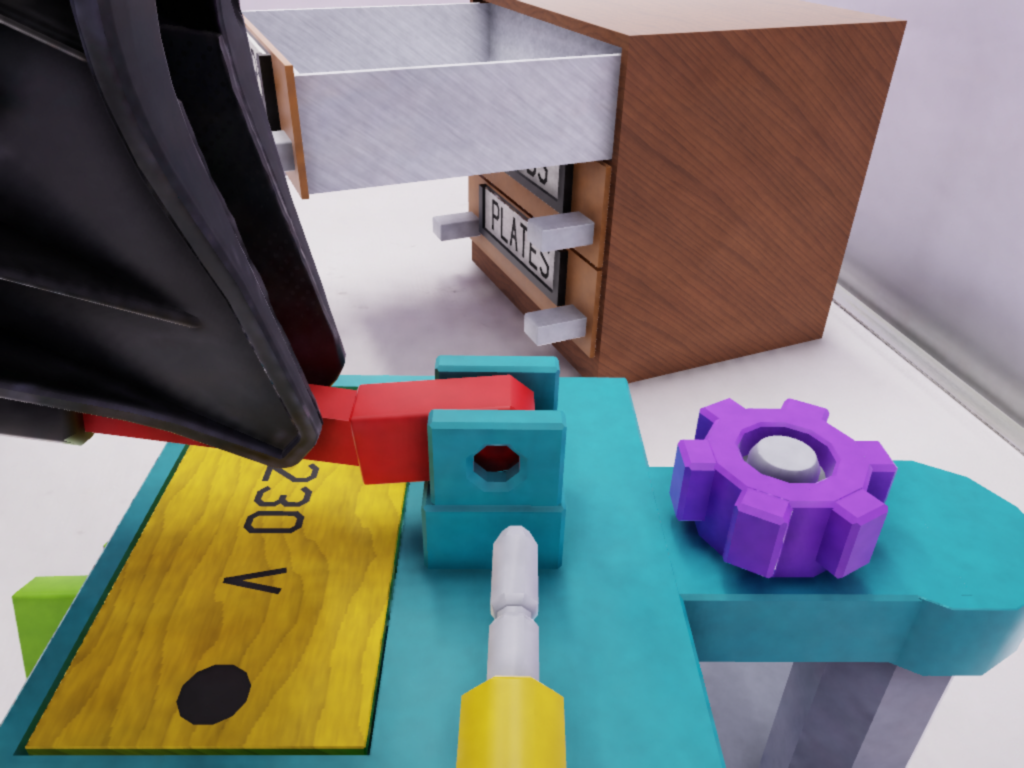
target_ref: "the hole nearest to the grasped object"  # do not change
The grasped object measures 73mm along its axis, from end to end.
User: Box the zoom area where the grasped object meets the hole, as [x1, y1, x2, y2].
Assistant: [370, 440, 660, 730]
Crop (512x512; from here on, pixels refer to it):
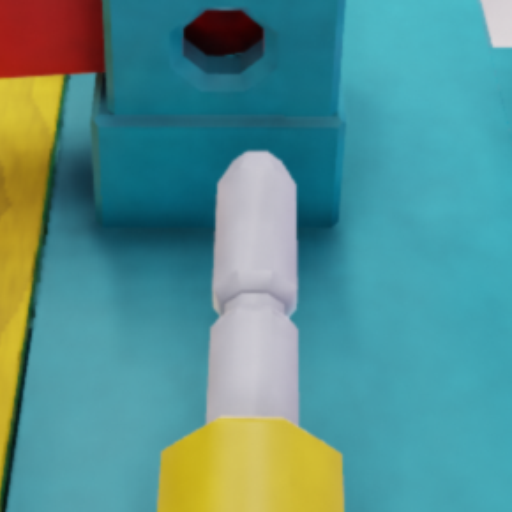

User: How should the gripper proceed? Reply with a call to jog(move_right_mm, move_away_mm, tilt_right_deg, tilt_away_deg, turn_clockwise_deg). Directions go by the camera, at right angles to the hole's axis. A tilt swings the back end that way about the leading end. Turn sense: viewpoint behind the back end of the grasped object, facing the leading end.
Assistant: jog(-3.8, 0.6, 1, -3, 0)
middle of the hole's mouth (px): (224, 49)
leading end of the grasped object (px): (257, 166)
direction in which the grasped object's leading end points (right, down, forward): [0.02, -0.59, 0.80]
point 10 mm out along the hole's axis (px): (222, 106)
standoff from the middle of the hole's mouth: 0.020 m
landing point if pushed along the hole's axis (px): (256, 45)
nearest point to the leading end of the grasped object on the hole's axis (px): (220, 170)
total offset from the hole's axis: 0.004 m
